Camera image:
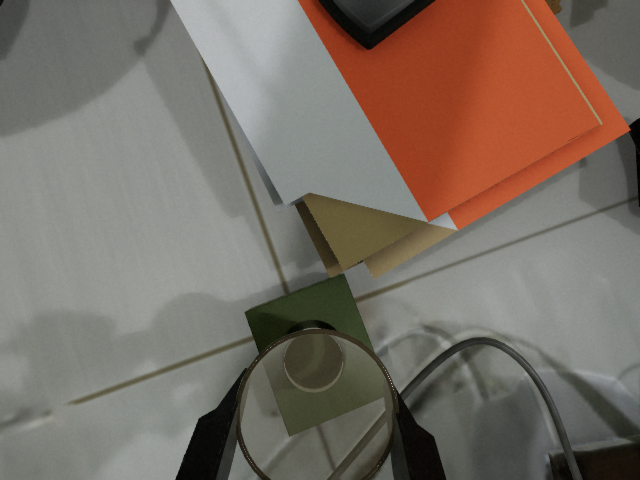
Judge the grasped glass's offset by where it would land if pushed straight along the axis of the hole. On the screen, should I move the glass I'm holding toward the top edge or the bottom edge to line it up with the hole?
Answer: top
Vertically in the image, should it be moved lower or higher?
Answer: Higher
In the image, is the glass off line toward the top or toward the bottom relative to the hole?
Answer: Toward the bottom
